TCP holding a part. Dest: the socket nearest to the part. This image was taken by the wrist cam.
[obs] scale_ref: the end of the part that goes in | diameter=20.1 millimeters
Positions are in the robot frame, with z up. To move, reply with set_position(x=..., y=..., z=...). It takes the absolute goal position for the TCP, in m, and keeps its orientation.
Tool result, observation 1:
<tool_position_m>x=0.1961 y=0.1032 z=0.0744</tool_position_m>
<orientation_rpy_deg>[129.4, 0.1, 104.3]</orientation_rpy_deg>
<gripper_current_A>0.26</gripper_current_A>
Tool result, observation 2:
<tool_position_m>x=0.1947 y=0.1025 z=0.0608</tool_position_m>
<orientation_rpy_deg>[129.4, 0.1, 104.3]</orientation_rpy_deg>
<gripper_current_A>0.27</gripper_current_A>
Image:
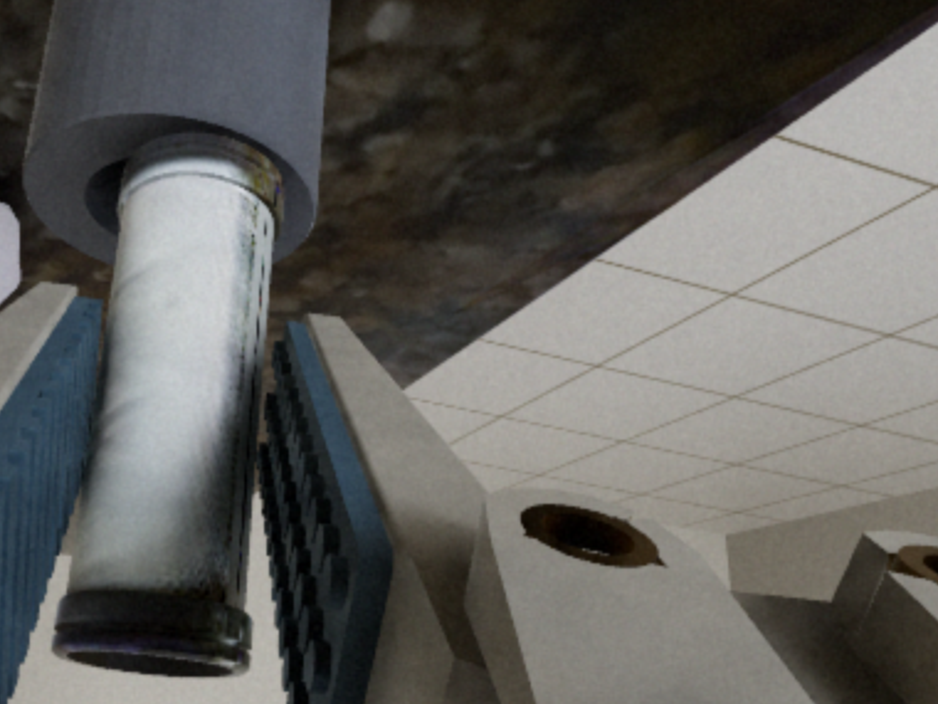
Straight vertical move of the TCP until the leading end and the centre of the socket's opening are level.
set_position(x=0.1947, y=0.1025, z=0.0584)
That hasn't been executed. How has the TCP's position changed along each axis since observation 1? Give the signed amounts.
x=-0.0014 y=-0.0007 z=-0.0136
